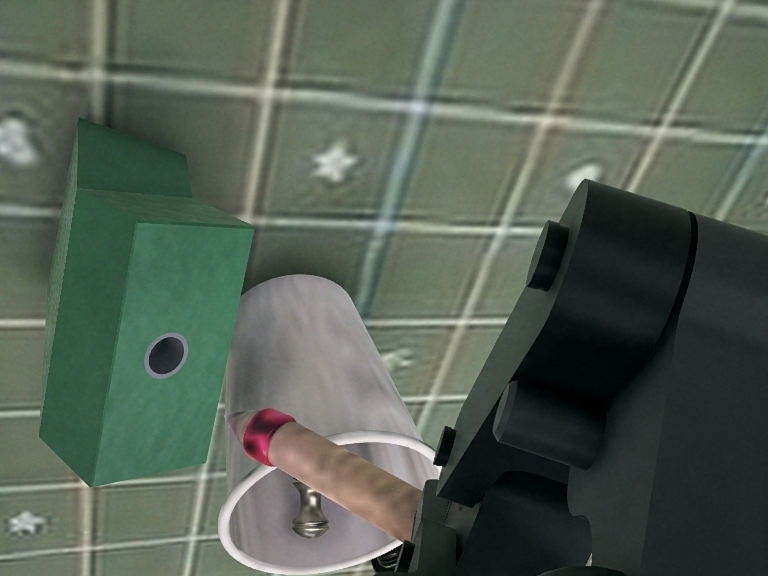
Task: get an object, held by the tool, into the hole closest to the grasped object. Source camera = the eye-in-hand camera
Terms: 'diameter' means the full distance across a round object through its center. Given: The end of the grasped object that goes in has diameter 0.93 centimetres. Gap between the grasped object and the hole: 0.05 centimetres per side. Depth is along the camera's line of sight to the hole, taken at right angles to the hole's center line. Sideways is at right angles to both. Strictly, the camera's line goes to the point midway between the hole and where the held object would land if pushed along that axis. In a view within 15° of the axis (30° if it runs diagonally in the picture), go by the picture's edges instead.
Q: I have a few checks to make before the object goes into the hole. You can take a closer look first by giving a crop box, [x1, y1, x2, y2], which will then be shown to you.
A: [100, 286, 390, 576]
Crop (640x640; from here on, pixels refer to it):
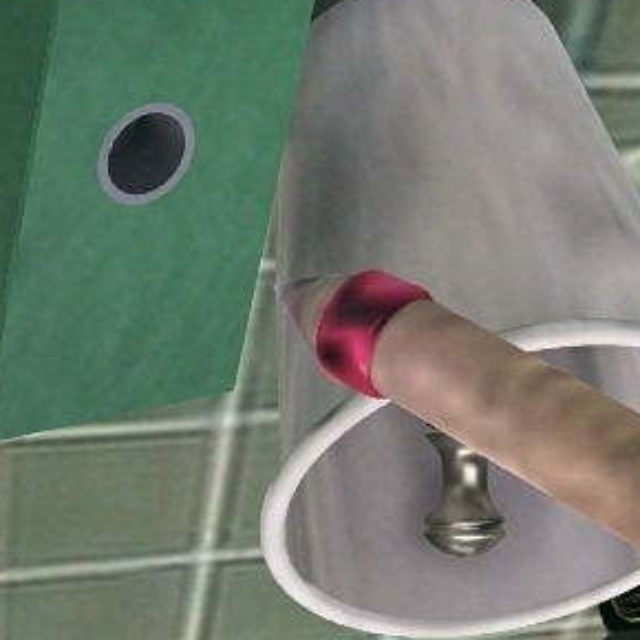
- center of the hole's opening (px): (147, 154)
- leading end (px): (277, 284)
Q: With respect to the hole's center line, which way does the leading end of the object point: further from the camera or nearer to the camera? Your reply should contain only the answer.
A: nearer
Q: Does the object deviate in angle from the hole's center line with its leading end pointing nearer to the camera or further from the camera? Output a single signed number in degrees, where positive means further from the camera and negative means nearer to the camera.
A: -4
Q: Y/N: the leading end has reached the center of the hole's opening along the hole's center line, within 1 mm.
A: no
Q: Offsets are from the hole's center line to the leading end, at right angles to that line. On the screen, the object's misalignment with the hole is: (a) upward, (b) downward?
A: (b) downward
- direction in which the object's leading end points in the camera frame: [-0.79, -0.29, 0.55]
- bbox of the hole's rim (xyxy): [107, 112, 185, 195]
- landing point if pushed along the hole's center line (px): (130, 178)
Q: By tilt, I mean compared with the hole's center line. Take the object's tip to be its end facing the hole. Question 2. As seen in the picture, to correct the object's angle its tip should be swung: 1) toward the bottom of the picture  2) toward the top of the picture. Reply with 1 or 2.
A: 2
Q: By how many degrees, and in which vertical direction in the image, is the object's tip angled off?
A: 5° down
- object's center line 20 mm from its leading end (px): (411, 358)
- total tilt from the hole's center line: 7°
